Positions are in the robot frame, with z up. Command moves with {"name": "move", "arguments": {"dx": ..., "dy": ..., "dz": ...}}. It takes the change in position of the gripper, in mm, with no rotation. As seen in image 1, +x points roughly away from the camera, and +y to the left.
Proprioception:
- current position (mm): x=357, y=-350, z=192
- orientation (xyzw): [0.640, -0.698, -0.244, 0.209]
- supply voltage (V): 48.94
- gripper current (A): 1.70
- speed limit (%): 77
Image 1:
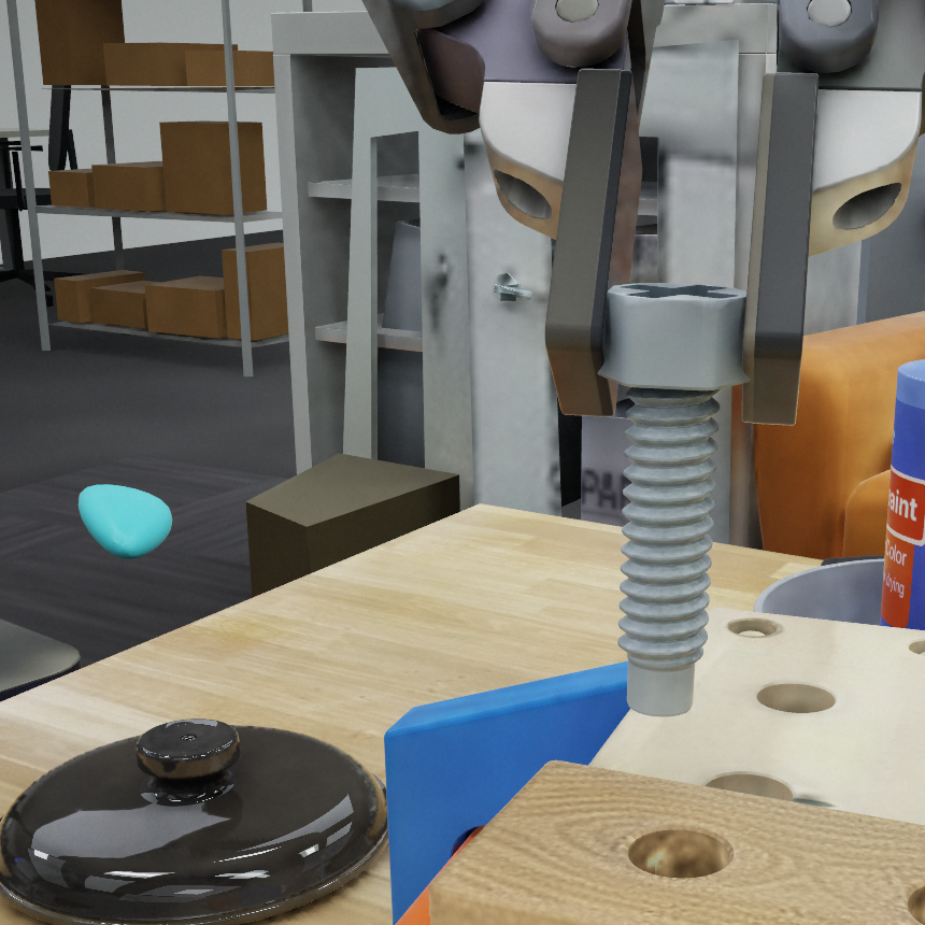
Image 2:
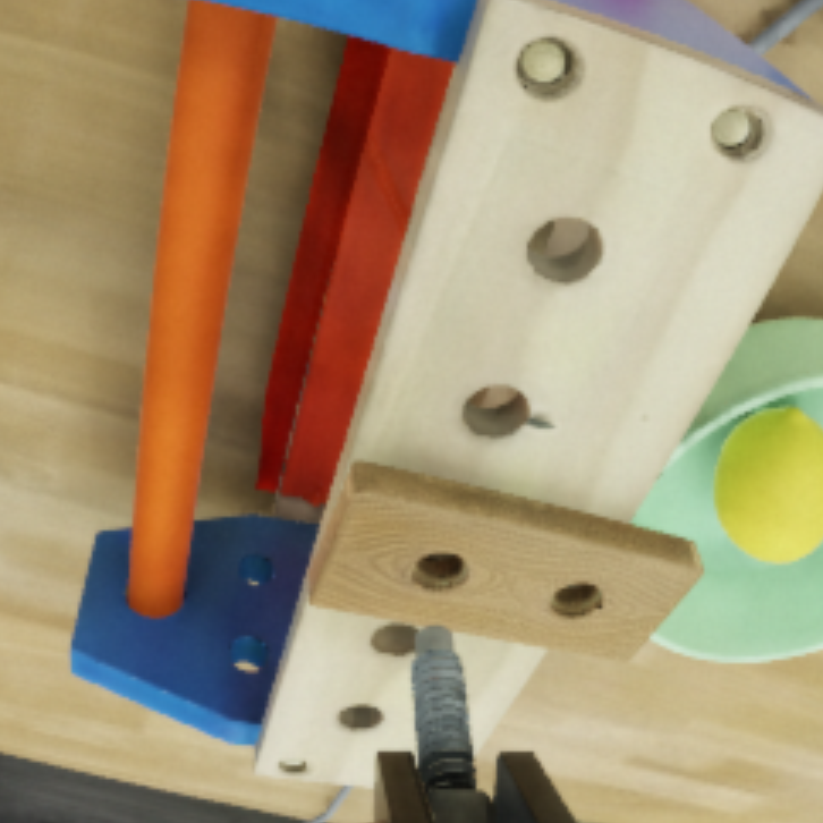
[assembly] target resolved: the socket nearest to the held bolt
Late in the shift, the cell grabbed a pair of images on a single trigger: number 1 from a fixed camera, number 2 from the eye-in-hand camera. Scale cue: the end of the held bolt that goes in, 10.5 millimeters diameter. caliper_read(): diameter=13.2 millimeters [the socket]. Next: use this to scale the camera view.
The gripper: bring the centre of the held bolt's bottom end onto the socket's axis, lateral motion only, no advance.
{"name": "move", "arguments": {"dx": -2, "dy": -3, "dz": 0}}
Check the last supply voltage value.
48.94 V
